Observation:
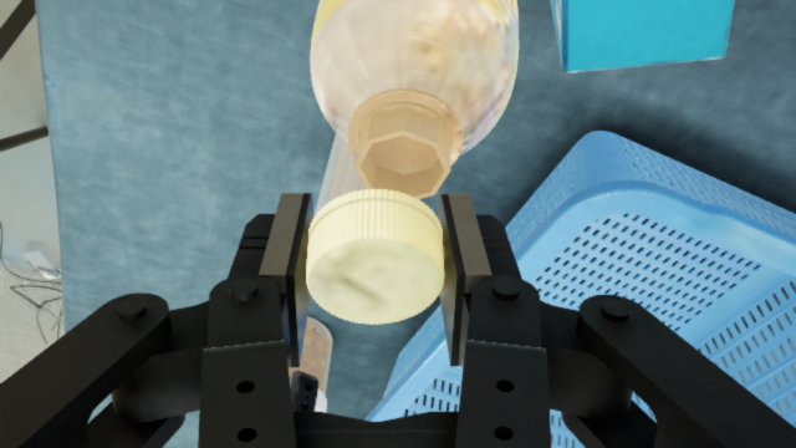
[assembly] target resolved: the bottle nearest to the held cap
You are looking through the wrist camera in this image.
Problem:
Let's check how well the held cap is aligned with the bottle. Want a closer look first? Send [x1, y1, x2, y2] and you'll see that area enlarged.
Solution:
[270, 20, 550, 300]
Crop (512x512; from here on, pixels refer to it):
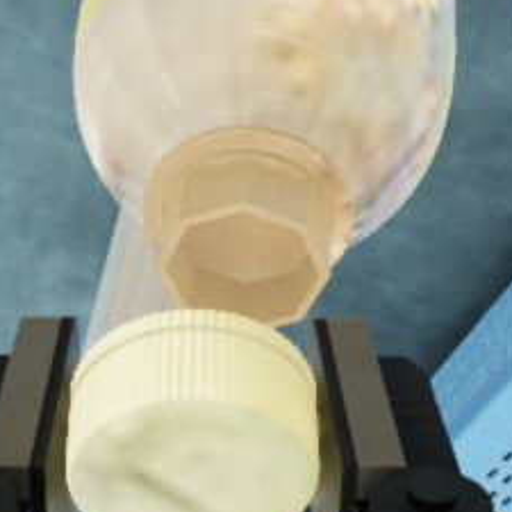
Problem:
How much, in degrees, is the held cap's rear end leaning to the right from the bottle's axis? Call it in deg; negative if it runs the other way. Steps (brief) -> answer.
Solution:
Leading end at (193, 398)
10 mm back along its center line: (194, 459)
If it were straight, that would be at (187, 459)
The difference has a component of 7.1 px to the right
At about 8.43 px/mm, that's 7.1 / 8.43 = 0.8 mm
Its rear end leans asin(0.8 / 10) = 5° that way, so its leading end points to the left
Final answer: 5
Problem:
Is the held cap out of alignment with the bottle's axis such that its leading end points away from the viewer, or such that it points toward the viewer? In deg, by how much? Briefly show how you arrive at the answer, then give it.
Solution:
Leading end at (193, 398)
10 mm back along its center line: (194, 459)
If it were straight, that would be at (187, 459)
The difference has a component of 0.6 px toward the viewer
At about 5.5 px/mm, that's 0.6 / 5.5 = 0.1 mm
Its rear end leans asin(0.1 / 10) = 1° that way, so its leading end points away from the viewer
Final answer: away, 1 degree
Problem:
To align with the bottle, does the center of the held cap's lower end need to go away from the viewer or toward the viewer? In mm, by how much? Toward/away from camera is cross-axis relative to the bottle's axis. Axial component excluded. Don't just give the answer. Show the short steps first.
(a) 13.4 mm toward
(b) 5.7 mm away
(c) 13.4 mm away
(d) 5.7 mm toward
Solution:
Leading end at (193, 398), bottle at (242, 272)
Gap along the axis ≈ 30.8 mm
Pushed straight on, it lands at (210, 239)
Its miss has a component of 30.4 px toward the viewer
Scale that way ≈ 5.38 px/mm
Offset = 30.4 / 5.38 = 5.7 mm
Final answer: b
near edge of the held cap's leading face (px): (200, 307)
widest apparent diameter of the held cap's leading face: 245 px
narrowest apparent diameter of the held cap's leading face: 169 px
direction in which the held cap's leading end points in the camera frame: [-0.03, -0.71, 0.70]
